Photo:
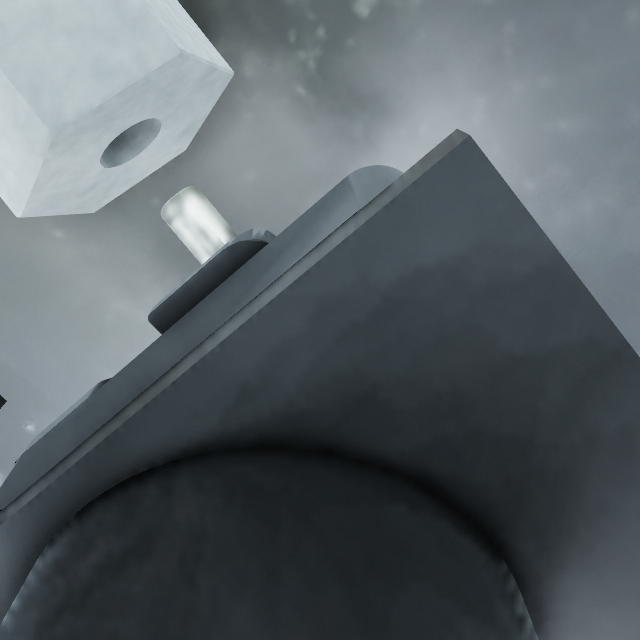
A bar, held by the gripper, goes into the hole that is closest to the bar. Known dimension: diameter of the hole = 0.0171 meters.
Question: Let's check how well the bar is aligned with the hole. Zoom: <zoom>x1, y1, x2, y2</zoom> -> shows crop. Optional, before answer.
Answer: <zoom>60, 90, 240, 270</zoom>
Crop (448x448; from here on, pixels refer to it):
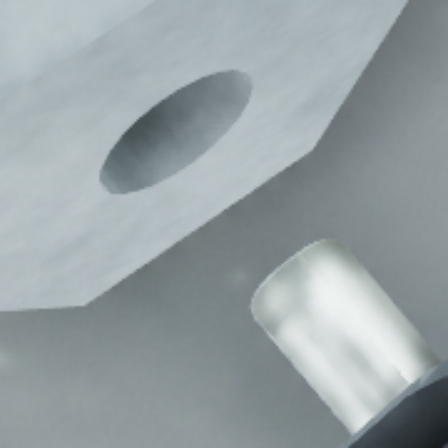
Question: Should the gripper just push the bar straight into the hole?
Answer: No. Swing the bar's rear end 3.7° toward the viewer, pivoting on its leading end. Shift the bar 5.2 mm toward the viewer. Then push it straight in.
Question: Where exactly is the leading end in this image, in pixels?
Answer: (290, 269)
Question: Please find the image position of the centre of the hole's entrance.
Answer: (177, 133)
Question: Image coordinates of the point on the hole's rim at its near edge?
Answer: (154, 105)
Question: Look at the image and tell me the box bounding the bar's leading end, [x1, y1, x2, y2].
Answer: [244, 231, 335, 307]
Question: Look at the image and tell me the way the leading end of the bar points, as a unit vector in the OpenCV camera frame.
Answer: [-0.64, -0.77, -0.06]
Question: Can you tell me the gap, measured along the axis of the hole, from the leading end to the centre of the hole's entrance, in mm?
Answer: 15.0 mm
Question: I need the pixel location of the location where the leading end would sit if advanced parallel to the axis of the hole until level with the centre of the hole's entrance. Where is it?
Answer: (192, 146)
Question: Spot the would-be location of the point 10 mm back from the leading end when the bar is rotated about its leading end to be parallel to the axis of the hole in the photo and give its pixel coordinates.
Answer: (355, 351)
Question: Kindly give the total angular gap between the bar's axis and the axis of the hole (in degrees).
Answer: 4.0°
